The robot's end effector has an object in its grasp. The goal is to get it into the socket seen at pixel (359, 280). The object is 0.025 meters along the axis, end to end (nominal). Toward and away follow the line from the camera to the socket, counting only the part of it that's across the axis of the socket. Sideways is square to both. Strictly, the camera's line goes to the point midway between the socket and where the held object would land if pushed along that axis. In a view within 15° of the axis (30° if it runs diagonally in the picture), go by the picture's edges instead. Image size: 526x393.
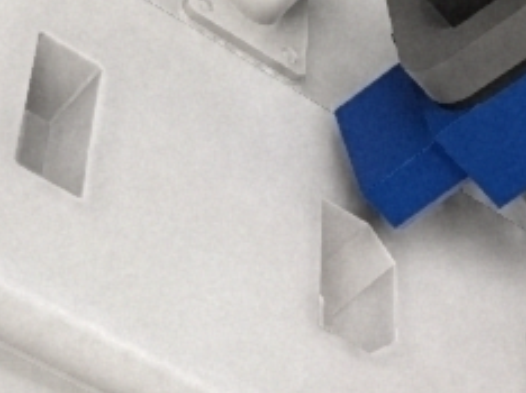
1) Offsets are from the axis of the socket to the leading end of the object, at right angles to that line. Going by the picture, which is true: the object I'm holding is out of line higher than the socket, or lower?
higher
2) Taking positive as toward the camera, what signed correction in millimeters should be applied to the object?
+9 mm
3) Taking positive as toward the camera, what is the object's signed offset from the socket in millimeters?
-9 mm
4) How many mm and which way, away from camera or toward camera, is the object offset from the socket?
9 mm away from the camera.
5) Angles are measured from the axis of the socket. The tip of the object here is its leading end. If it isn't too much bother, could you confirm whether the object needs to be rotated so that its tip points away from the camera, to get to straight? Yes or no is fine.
Yes
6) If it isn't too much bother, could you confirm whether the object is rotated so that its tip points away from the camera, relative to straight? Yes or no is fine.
No
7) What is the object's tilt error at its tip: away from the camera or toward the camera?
The tip is off by 20° toward the camera.
